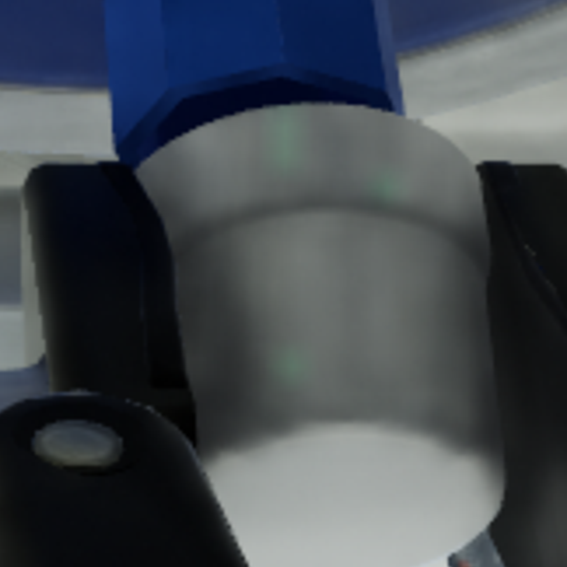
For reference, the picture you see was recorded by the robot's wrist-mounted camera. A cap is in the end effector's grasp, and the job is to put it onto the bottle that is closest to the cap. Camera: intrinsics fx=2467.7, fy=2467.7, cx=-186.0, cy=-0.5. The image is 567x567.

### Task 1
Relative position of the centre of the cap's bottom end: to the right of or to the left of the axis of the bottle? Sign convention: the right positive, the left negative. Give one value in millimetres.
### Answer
+2

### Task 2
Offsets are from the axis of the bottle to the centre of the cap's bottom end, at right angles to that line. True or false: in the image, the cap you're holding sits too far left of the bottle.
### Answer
False

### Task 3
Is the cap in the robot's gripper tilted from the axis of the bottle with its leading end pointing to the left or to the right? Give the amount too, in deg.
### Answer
0 degrees

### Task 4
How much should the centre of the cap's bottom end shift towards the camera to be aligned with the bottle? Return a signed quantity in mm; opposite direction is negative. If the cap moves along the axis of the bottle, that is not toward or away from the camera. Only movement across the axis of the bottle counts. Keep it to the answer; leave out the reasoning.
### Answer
+4

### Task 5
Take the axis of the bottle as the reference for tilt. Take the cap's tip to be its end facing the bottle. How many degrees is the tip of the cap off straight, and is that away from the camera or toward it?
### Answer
2°, away from the camera

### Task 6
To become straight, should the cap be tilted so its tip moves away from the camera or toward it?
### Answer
It should be tilted so its tip moves toward the camera.
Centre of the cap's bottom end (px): (295, 214)
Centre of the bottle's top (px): (262, 152)
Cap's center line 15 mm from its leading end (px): (319, 402)
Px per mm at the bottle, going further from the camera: 8.4
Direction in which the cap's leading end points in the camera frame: [0.02, -0.76, 0.65]
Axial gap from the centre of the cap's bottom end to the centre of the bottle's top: 3 mm
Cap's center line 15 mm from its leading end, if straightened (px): (320, 407)
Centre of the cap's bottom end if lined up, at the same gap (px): (266, 185)
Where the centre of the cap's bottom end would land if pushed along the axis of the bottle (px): (291, 182)
